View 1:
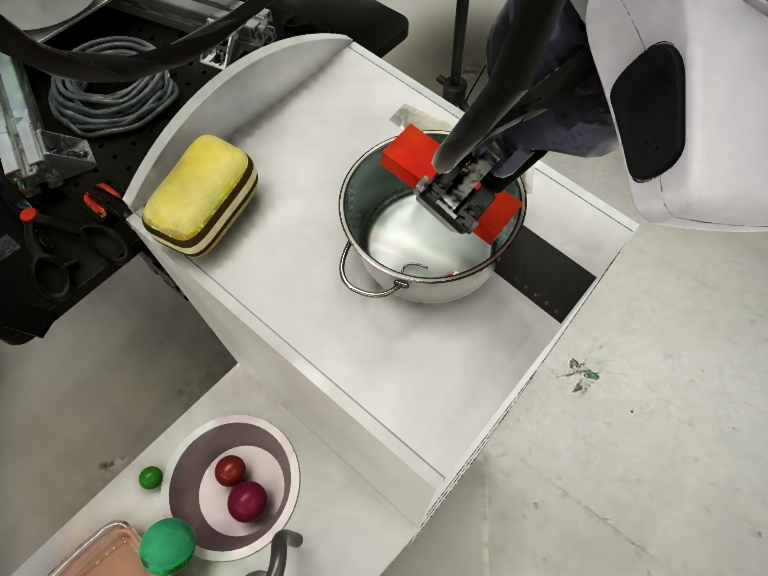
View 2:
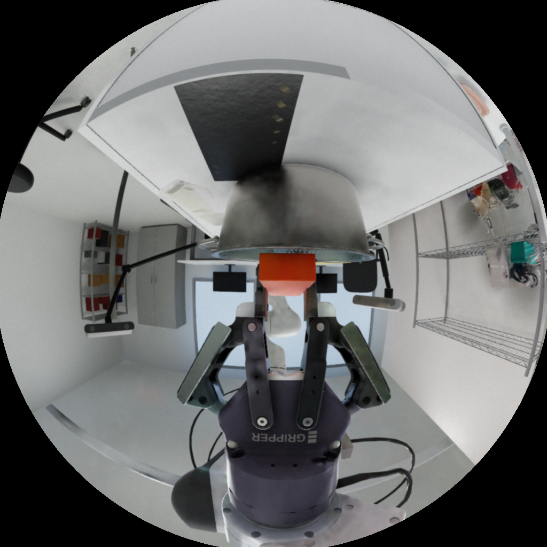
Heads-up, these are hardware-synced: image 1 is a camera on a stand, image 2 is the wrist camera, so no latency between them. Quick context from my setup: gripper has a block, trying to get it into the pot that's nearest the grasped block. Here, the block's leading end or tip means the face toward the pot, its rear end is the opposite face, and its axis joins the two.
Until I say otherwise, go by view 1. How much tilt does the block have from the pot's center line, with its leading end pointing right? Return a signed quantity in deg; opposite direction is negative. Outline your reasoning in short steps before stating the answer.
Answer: Leading end at [447, 189]
10 mm back along its center line: [451, 180]
If it were straight, that would be at [448, 179]
The difference has a component of 2.7 px right
At about 1.63 px/mm, that's 2.7 / 1.63 = 1.7 mm
Its rear end leans asin(1.7 / 10) = 10° that way, so its leading end points left
=> -10
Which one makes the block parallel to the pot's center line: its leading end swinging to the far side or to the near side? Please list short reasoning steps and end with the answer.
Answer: Leading end at [447, 189]
10 mm back along its center line: [451, 180]
If it were straight, that would be at [448, 179]
The difference has a component of 1.3 px to the near side
At about 1.29 px/mm, that's 1.3 / 1.29 = 1.0 mm
Its rear end leans asin(1.0 / 10) = 6° that way, so its leading end points to the far side
=> near side
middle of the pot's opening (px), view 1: [432, 200]
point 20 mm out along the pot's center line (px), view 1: [434, 180]
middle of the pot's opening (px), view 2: [293, 257]
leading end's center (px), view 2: [285, 271]
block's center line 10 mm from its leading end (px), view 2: [285, 284]
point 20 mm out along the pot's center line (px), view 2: [292, 283]
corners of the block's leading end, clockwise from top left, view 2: [259, 252], [315, 253], [300, 281], [269, 280]
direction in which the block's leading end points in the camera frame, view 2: [0.02, -0.98, 0.20]
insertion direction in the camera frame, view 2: [0.02, -1.00, 0.01]
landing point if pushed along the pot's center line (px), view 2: [286, 256]
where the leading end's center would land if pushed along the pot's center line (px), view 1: [446, 199]
